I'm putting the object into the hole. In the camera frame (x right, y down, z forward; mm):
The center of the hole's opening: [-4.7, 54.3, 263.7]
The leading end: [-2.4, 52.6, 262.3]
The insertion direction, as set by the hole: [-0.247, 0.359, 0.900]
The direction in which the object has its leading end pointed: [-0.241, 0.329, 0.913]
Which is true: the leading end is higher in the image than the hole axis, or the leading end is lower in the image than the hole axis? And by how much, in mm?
1.1 mm higher
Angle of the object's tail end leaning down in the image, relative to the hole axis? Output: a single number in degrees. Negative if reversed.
2
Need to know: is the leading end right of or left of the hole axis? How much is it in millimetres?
1.7 mm right
